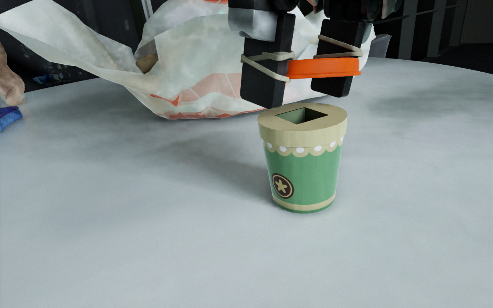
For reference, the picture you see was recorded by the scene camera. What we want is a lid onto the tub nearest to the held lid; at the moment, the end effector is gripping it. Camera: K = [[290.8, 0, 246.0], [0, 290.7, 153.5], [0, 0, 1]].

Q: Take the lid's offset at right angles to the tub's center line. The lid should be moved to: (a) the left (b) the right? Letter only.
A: a
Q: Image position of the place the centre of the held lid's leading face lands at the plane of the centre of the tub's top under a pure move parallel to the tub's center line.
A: (305,116)
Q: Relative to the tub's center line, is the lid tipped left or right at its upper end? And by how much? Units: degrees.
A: right, 1°
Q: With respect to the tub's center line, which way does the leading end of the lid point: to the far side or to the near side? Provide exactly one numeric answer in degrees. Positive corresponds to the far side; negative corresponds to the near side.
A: -11
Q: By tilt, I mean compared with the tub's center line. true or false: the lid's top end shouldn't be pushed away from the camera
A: true
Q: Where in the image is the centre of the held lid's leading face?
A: (305,77)
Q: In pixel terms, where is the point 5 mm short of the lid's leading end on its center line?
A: (305,67)
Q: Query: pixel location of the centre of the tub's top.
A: (301,115)
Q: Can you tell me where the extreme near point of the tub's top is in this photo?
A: (301,131)
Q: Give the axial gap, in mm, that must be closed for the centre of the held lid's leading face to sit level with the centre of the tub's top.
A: 19.8 mm
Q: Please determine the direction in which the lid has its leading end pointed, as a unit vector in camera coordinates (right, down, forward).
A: [0.05, 0.97, 0.26]
